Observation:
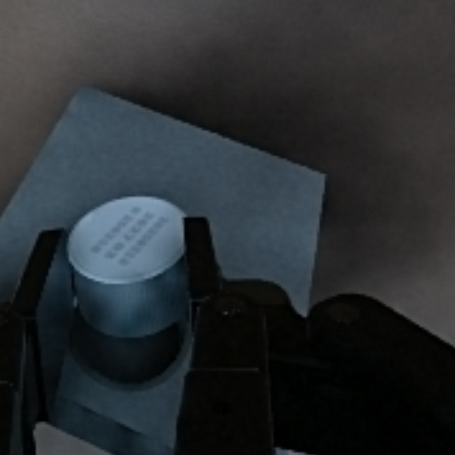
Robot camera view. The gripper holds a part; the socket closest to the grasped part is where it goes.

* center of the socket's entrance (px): [129, 318]
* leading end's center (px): [137, 286]
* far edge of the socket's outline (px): [144, 264]
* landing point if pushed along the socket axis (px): [128, 318]
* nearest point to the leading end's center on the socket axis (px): [138, 286]
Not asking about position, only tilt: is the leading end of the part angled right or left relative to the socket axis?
right
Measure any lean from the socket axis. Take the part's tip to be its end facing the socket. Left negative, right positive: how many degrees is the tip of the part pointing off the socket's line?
20.2°
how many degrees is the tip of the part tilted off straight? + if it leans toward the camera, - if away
+17.1°
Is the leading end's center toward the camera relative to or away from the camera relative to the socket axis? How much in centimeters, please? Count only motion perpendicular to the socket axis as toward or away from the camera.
0.01 cm toward
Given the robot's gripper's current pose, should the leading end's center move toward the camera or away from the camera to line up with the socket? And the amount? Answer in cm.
0.01 cm away
